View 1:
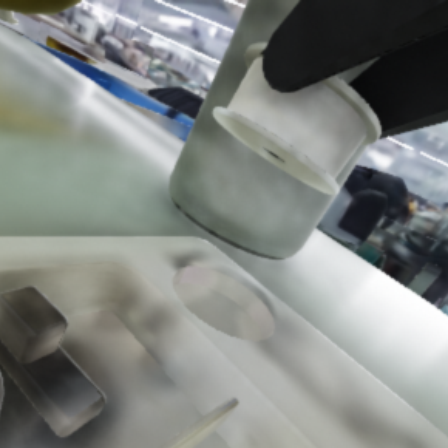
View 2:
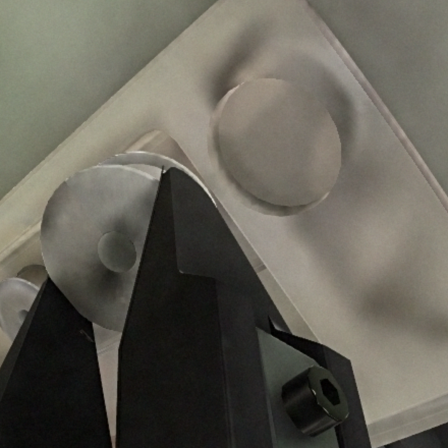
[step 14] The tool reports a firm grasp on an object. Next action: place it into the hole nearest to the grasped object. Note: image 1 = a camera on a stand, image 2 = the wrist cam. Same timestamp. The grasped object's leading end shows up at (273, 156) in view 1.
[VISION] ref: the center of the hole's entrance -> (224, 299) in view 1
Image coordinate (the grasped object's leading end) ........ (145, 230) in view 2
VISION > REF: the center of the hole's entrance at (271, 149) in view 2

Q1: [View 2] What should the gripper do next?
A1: Tilt the object's back end 7° left and 7° down in the image, pivoting on its leading end. Shift the object 8.5 mm right and 5.0 mm up in the image. Then slide it straight in.
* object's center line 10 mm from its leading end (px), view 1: (309, 100)
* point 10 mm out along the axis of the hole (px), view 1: (245, 266)
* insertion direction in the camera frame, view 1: [-0.42, 0.77, 0.48]
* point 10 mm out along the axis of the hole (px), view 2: (252, 165)
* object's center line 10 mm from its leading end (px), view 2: (118, 251)
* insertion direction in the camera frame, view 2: [0.52, -0.28, 0.81]
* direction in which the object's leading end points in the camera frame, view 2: [0.41, -0.18, 0.89]
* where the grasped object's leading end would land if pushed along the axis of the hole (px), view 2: (229, 165)
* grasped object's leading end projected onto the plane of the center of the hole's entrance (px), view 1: (193, 300)
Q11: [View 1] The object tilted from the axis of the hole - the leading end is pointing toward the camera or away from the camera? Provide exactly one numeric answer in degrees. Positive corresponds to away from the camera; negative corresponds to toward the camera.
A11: -9
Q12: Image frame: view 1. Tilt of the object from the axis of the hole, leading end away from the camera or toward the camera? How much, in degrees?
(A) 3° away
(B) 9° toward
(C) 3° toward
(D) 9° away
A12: B
